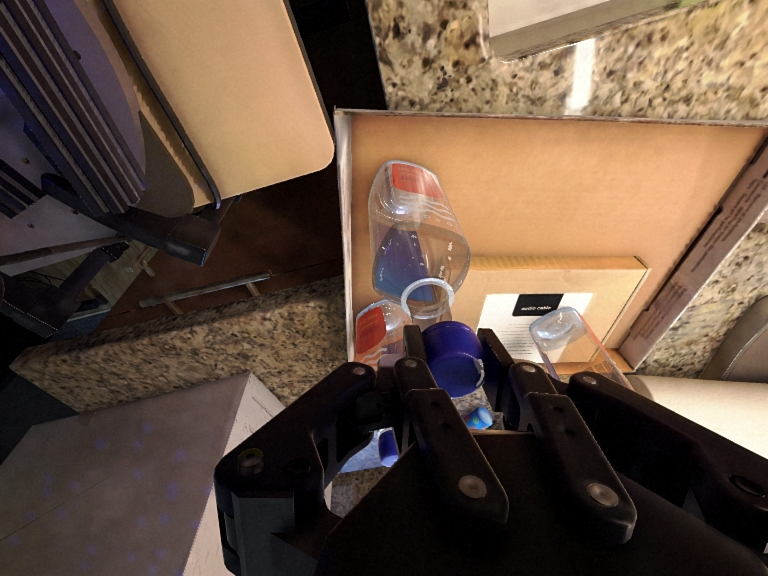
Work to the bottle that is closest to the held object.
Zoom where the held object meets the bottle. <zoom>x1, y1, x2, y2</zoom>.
<zoom>370, 200, 580, 410</zoom>
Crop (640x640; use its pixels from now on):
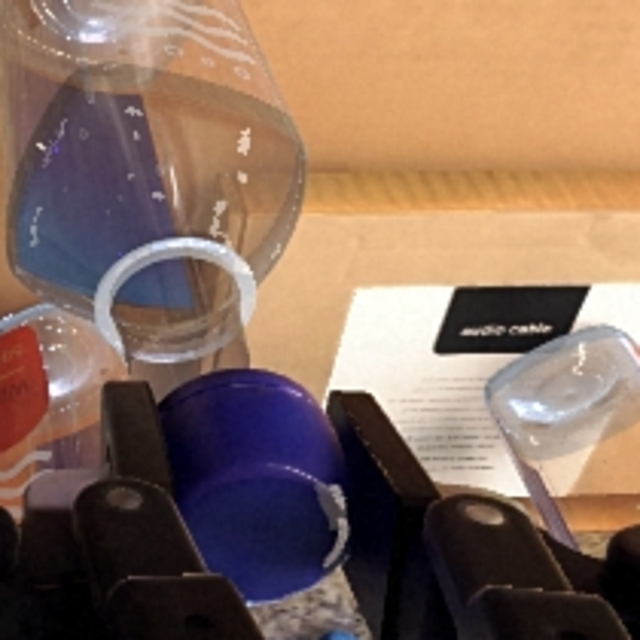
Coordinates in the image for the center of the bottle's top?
[190, 368]
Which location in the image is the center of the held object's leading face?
[233, 440]
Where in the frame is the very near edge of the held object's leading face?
[216, 366]
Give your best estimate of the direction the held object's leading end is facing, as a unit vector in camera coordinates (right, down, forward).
[0.00, -0.52, 0.85]
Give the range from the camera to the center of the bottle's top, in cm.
20.3 cm
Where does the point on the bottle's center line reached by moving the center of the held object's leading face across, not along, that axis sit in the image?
[221, 504]
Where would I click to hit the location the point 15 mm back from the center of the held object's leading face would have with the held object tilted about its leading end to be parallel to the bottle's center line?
[253, 518]
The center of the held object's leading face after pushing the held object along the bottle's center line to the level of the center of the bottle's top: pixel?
[198, 305]
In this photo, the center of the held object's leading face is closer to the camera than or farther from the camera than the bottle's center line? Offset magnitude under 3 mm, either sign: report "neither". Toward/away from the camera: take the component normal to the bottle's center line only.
Closer
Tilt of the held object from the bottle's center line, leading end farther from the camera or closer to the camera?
Farther
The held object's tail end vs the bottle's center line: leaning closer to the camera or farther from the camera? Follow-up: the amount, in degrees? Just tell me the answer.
9 degrees closer
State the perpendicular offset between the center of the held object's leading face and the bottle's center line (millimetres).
16.2
